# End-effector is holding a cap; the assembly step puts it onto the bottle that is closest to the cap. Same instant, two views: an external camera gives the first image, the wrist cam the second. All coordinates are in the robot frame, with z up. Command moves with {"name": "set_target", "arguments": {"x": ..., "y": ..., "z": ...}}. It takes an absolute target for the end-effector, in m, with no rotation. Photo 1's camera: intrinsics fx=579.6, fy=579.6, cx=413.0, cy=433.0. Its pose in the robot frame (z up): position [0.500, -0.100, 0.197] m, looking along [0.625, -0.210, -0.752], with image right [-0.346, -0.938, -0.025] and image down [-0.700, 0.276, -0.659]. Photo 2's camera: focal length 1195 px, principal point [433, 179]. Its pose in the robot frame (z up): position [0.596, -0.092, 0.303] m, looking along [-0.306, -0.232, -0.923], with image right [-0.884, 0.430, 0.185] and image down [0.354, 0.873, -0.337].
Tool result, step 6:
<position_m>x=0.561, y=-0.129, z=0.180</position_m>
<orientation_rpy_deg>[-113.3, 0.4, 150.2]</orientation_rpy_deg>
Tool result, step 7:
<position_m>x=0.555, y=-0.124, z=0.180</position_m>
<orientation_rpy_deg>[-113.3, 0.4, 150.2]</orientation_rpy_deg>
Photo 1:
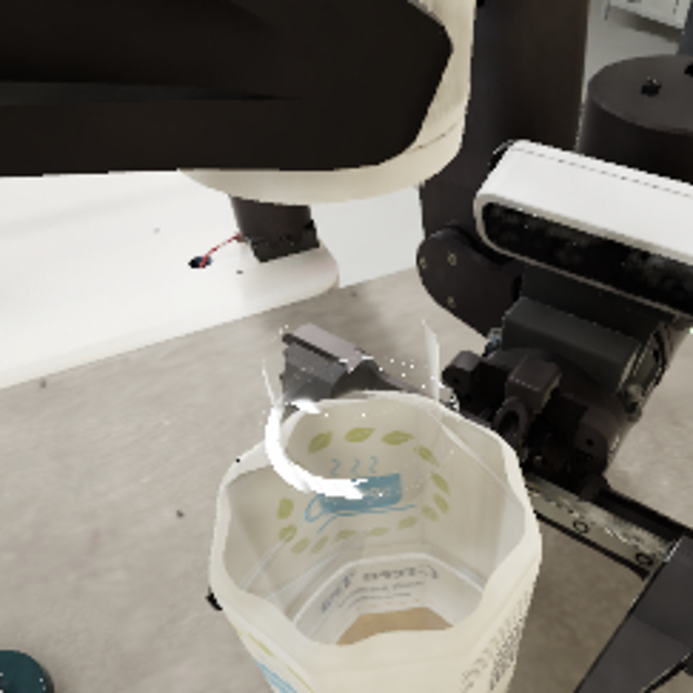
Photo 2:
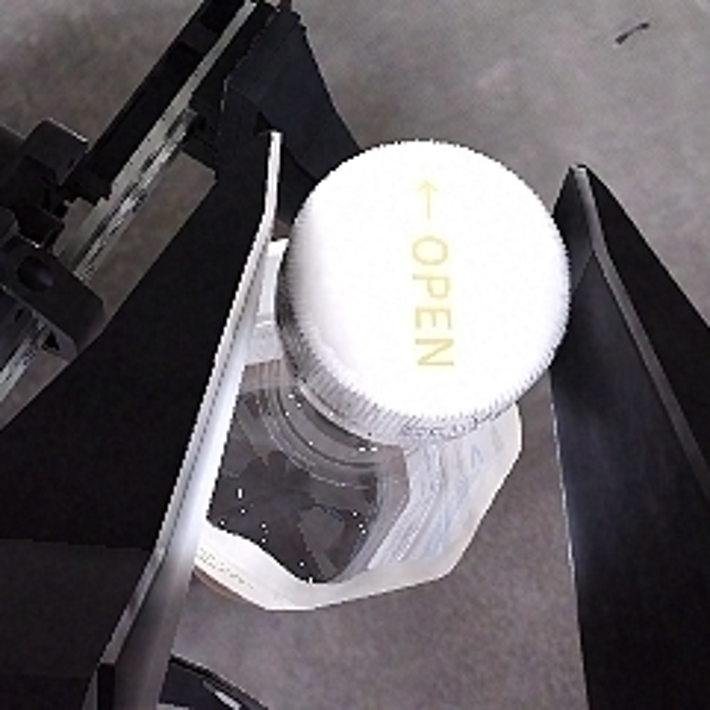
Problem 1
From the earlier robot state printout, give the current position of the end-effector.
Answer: x=0.555, y=-0.124, z=0.180

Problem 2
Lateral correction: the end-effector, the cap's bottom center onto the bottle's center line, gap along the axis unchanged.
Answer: {"name": "set_target", "arguments": {"x": 0.554, "y": -0.124, "z": 0.180}}
